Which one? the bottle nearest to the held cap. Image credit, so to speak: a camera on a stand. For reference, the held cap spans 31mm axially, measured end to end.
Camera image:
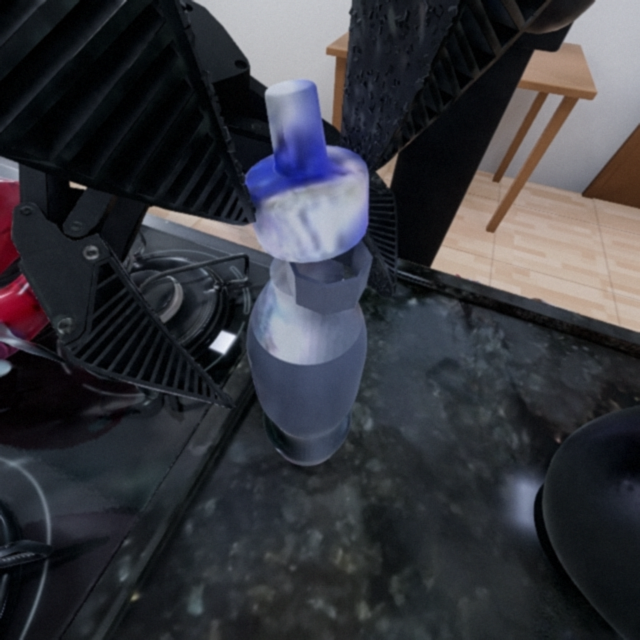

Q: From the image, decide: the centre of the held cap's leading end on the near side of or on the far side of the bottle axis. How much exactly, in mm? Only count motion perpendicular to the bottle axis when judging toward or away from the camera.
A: Far side, 3.5 mm
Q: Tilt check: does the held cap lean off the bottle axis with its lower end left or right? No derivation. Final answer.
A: Right
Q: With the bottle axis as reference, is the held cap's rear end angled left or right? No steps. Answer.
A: Left
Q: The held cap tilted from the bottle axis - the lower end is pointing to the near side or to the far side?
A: Near side
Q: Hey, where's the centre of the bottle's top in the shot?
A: (328, 254)
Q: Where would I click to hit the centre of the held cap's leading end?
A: (311, 227)
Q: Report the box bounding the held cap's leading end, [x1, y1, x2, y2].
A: [257, 197, 368, 264]
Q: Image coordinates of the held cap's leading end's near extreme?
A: (308, 264)
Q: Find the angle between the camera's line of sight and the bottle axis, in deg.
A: 47 deg
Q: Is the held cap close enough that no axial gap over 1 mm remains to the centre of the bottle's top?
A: No
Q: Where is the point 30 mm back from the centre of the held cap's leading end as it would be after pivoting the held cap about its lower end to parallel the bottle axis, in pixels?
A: (313, 95)
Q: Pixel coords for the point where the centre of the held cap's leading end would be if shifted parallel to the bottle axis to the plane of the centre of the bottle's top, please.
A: (311, 245)
